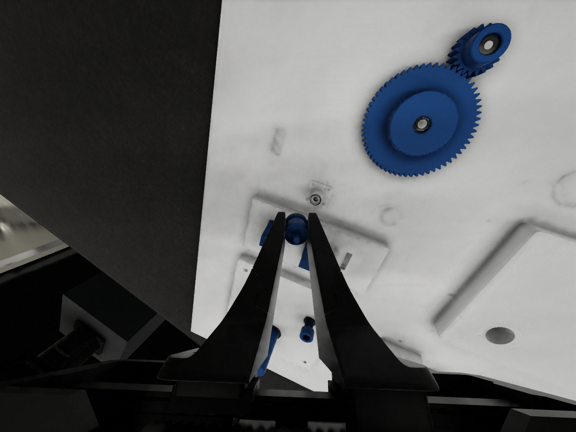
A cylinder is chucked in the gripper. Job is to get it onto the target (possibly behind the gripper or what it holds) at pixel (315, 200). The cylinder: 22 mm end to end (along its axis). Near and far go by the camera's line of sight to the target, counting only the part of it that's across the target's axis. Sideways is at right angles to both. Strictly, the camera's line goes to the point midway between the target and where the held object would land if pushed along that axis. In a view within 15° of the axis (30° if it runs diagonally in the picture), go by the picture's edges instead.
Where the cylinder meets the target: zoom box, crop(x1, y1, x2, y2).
crop(260, 170, 360, 270)
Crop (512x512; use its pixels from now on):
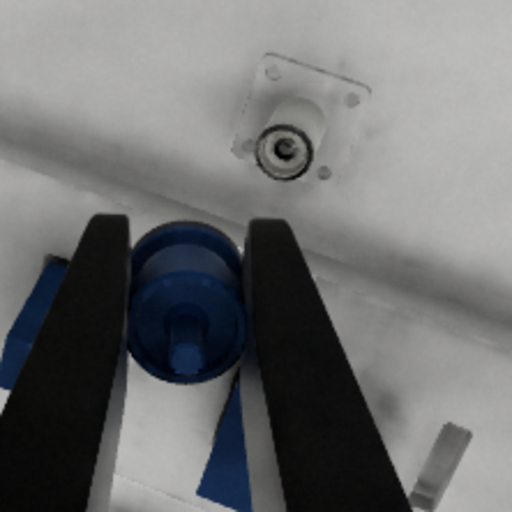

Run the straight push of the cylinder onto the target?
No. Swing the cylinder's back end 11.7° left and 8.1° away from the camera, pivoting on its leading end. Move the cylinder 3 mm right and 8 mm toward the camera. Then guide it straight on.

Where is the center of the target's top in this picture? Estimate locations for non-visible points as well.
(283, 153)

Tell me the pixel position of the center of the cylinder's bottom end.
(185, 276)

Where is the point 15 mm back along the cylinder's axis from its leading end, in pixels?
(186, 330)

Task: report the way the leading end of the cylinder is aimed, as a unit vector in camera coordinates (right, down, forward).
[0.03, -0.35, 0.94]

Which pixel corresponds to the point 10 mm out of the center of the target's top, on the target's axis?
(271, 176)

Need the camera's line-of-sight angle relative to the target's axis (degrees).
19.7

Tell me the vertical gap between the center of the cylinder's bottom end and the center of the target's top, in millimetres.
33

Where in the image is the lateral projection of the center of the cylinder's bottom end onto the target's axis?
(239, 239)

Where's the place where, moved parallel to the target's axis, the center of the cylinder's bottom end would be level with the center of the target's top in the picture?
(238, 185)

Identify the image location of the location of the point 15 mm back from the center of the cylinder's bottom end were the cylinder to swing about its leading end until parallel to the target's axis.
(151, 333)
